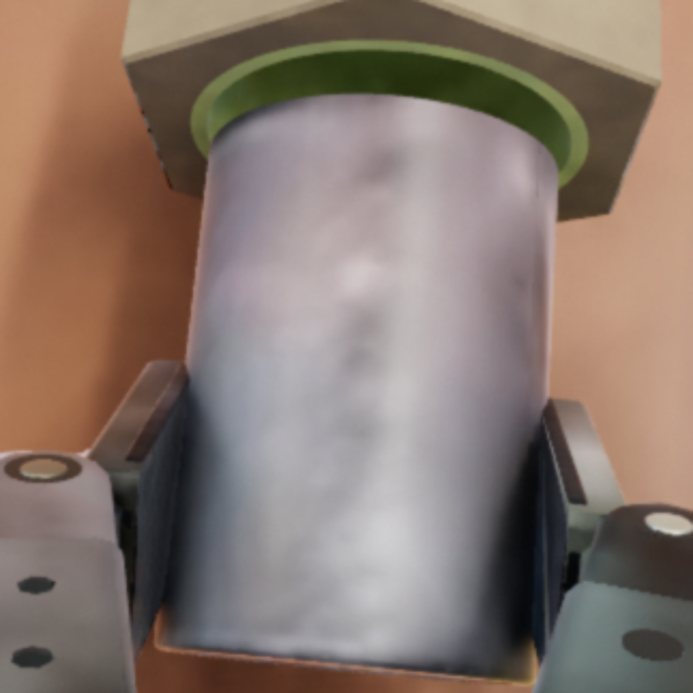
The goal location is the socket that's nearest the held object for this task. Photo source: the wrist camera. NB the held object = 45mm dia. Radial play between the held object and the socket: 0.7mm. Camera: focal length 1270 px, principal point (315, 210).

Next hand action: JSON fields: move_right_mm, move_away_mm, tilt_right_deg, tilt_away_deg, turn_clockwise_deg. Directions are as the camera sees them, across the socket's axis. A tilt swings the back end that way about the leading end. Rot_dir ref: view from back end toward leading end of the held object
{"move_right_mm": 0.4, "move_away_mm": -3.4, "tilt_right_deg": 1, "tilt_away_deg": -3, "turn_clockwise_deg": 0}
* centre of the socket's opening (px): (387, 145)
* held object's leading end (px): (382, 169)
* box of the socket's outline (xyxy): [207, 50, 570, 218]
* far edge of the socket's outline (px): (381, 218)
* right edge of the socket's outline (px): (569, 157)
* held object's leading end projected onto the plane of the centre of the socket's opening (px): (383, 156)
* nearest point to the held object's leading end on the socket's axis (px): (386, 158)
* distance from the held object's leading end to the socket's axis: 3 mm
